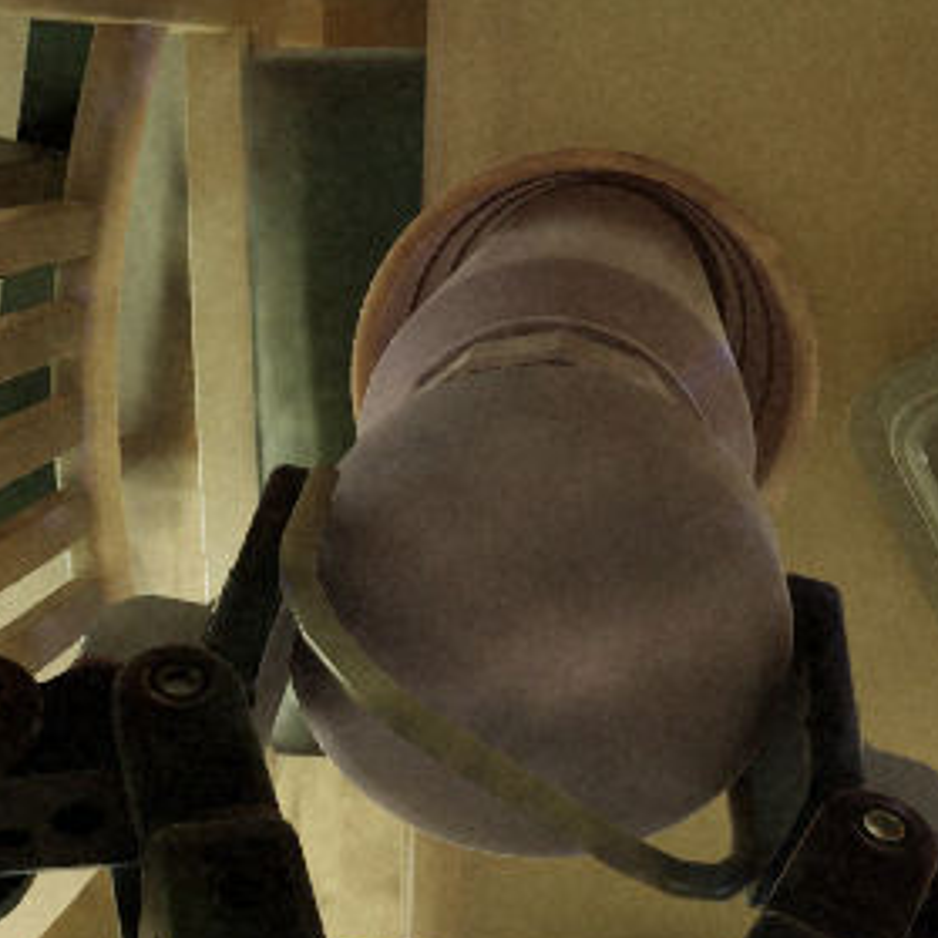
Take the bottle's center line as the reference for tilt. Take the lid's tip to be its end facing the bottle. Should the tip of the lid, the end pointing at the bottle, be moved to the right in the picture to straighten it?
Yes
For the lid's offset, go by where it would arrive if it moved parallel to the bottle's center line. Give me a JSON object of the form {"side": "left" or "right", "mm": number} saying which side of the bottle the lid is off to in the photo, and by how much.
{"side": "right", "mm": 2.1}
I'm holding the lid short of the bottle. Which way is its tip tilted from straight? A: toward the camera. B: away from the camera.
A
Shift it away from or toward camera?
Away
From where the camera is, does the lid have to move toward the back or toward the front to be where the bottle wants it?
back
